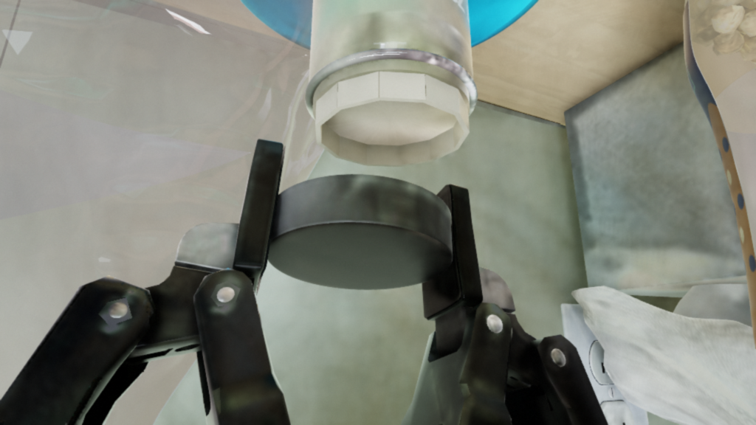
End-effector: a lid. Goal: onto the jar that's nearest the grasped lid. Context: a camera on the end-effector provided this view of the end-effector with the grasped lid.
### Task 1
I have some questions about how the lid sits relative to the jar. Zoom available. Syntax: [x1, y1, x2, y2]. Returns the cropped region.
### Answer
[170, 20, 500, 350]
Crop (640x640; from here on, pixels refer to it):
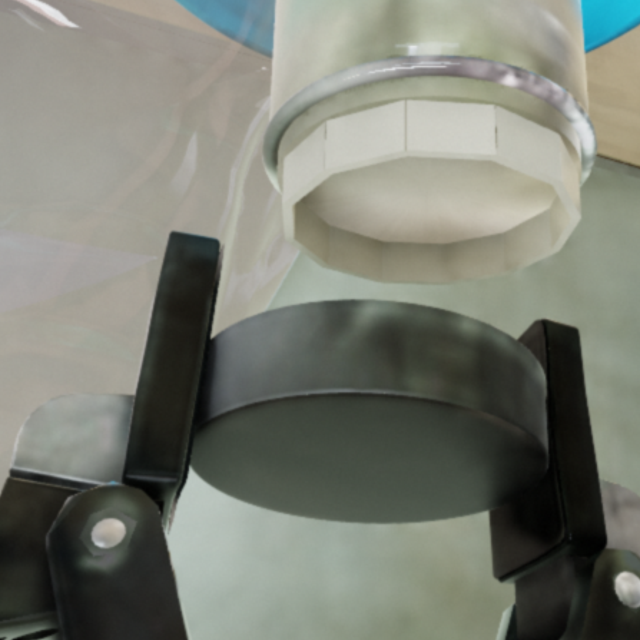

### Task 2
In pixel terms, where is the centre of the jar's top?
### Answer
(428, 229)

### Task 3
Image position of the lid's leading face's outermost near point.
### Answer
(365, 297)

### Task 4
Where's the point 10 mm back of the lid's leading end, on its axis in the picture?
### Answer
(368, 455)

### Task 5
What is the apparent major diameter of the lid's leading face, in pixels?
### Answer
351 px

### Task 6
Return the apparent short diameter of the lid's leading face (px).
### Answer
156 px

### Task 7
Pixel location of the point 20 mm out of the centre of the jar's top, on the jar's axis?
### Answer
(430, 358)

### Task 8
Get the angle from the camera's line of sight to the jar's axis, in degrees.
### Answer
64.0 deg

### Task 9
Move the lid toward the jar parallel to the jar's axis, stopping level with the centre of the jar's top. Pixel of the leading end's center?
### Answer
(372, 241)

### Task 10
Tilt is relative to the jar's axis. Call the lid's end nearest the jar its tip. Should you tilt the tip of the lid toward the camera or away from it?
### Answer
toward

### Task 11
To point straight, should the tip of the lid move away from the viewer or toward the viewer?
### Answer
toward

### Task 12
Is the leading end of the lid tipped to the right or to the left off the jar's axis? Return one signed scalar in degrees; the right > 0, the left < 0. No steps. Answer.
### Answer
1.3

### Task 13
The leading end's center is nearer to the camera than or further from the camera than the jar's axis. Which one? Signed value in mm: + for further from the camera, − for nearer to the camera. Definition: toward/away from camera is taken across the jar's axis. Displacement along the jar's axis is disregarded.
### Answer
4.2

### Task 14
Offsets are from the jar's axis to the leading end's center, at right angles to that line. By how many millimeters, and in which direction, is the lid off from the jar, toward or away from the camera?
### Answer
4.2 mm away from the camera
